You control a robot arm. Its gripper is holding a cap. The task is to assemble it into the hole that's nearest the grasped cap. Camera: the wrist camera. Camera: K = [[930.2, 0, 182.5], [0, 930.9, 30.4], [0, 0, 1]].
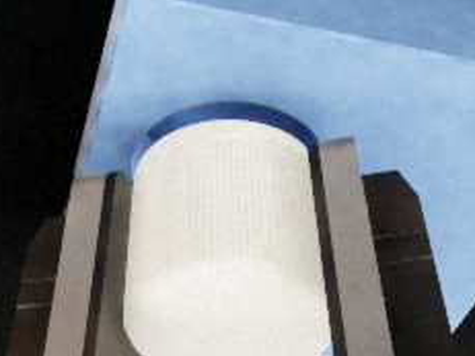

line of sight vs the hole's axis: 48 deg
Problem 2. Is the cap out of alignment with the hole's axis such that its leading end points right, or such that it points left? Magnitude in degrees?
0 deg
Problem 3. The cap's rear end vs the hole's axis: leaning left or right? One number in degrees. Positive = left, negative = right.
0
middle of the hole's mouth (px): (228, 171)
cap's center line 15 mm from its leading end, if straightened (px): (229, 267)
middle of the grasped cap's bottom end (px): (227, 186)
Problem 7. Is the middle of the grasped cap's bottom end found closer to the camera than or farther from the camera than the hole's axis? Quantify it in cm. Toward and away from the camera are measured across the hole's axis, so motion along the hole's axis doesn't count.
0.58 cm closer
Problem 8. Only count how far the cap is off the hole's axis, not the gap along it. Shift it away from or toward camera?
Away
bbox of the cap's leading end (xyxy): [134, 119, 322, 245]
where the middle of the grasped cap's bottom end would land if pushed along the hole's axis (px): (227, 147)
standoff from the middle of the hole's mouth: 0.81 cm
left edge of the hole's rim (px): (131, 172)
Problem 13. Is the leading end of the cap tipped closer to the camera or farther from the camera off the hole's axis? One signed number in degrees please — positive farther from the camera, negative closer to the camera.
0
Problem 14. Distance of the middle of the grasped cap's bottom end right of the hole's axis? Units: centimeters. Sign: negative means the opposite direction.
-0.02
